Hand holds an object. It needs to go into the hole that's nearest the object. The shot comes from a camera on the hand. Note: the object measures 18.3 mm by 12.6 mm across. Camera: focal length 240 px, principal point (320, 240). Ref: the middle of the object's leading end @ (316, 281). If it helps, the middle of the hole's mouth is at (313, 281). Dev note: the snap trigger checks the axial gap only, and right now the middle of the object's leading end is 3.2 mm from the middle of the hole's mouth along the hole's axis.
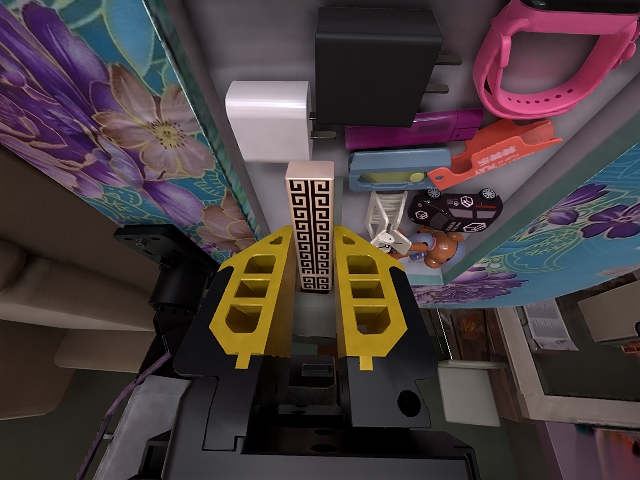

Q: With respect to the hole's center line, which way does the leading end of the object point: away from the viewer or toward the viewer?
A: toward
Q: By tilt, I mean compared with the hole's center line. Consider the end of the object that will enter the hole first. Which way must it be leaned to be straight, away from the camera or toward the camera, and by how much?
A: Away from the camera, 12°
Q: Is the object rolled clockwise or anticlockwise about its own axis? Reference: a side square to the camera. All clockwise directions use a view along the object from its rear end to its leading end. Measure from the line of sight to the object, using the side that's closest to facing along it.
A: clockwise
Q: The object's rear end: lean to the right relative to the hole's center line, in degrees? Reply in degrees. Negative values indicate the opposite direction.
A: 1
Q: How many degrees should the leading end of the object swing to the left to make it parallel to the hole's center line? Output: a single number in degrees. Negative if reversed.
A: -1
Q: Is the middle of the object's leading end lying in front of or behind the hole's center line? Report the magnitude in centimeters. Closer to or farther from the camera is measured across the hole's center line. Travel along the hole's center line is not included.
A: 0.2 cm in front
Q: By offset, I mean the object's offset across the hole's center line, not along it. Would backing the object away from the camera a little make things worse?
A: No
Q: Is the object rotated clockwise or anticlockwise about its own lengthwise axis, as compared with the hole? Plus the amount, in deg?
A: 2 degrees anticlockwise
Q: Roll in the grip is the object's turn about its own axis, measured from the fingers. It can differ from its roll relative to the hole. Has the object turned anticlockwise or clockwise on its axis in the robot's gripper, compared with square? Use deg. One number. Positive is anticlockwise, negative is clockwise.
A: -2
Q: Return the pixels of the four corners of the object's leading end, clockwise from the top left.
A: (303, 272), (331, 273), (330, 291), (301, 290)
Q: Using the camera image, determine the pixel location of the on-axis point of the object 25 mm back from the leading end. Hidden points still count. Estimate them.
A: (315, 257)
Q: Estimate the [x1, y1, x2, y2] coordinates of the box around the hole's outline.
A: [295, 269, 330, 294]
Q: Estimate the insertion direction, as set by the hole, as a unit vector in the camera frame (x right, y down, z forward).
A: [0.02, 0.48, 0.87]
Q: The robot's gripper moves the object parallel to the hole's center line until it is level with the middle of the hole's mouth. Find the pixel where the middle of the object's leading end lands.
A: (317, 283)
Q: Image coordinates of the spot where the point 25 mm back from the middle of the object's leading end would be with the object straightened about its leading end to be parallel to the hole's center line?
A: (315, 266)
